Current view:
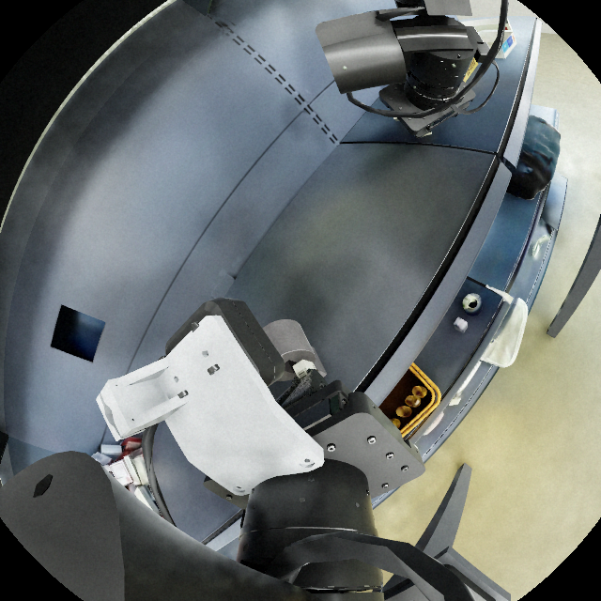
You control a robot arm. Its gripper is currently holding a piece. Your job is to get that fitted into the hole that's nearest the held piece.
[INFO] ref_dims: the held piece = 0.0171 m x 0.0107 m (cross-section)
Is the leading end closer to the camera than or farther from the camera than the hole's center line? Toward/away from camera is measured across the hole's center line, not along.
closer

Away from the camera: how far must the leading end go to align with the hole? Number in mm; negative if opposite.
4.5

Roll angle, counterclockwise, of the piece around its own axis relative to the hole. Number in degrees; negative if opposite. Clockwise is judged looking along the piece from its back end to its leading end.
-6

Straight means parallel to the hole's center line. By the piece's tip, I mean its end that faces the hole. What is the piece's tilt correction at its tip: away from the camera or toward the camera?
The tip needs 9° away from the camera.

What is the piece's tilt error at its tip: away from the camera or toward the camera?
The tip is off by 9° toward the camera.

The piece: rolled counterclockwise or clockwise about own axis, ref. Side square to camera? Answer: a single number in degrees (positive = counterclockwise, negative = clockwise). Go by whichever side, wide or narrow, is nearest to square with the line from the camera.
22

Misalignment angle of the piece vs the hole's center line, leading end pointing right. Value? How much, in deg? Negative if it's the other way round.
-3

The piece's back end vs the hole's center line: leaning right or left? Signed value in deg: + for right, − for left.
3
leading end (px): (302, 364)
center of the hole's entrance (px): (291, 366)
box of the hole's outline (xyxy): [277, 359, 304, 373]
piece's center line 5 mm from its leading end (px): (305, 369)
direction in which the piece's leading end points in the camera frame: [-0.41, -0.72, 0.56]
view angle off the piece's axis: 69 degrees
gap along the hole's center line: 4.2 mm
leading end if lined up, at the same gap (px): (292, 371)
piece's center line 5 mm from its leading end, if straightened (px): (304, 369)
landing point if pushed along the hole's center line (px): (300, 360)
